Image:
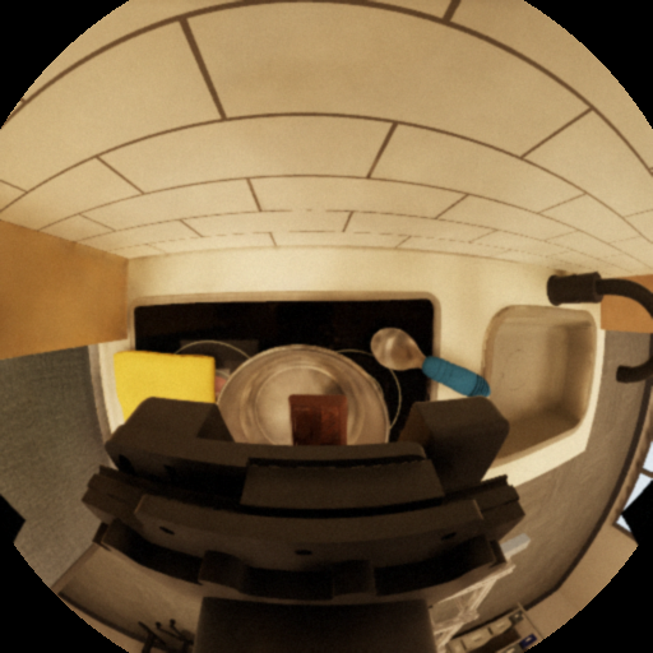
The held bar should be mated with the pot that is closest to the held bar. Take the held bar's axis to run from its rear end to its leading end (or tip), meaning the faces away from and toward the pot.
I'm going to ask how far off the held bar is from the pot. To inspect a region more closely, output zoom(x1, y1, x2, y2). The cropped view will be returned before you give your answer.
zoom(180, 300, 490, 610)
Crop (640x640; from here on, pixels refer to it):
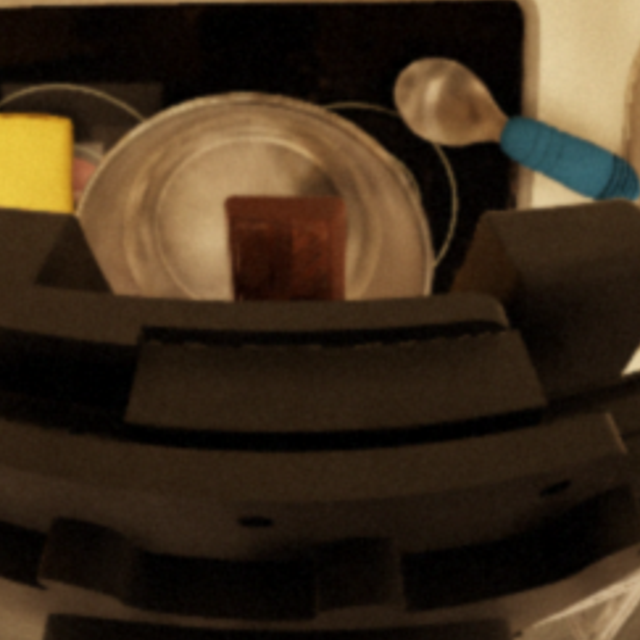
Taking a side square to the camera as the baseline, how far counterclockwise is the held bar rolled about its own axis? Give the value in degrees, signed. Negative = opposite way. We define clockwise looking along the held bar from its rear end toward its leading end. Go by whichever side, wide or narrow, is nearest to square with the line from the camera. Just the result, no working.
11
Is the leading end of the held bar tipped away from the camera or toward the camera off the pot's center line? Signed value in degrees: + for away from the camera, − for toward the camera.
-2
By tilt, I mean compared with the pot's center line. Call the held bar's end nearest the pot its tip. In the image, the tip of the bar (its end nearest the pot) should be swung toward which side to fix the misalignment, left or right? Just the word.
left
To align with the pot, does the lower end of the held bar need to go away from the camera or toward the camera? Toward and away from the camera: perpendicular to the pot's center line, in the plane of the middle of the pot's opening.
Toward
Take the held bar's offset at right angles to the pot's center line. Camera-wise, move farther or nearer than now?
Nearer
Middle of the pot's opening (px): (250, 284)
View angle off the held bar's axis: 31°
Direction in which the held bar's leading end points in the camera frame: [0.07, -0.08, 0.99]
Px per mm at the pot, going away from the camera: 2.8
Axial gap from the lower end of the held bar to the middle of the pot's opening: 8 mm
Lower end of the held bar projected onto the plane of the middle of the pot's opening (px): (286, 292)
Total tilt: 9°
